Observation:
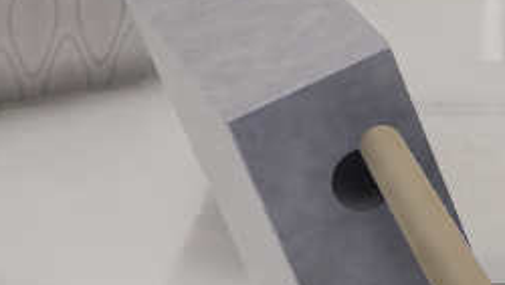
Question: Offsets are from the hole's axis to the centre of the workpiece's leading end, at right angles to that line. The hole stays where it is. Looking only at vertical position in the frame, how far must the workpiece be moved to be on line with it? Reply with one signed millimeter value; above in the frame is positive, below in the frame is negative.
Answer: -4 mm
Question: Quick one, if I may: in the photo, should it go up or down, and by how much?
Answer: Down, 4 mm
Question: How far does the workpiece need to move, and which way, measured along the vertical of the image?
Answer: 4 mm toward the bottom
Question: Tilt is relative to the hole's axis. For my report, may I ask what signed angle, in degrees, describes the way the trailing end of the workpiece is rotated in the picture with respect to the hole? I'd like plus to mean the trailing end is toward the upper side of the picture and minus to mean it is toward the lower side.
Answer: -10°
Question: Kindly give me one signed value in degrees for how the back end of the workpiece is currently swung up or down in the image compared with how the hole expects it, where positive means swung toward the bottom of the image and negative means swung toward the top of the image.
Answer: +10°
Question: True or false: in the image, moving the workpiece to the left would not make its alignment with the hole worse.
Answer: True
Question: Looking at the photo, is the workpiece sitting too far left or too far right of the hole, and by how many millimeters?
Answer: Too far right, 1 mm
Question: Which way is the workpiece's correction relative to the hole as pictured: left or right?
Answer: Left
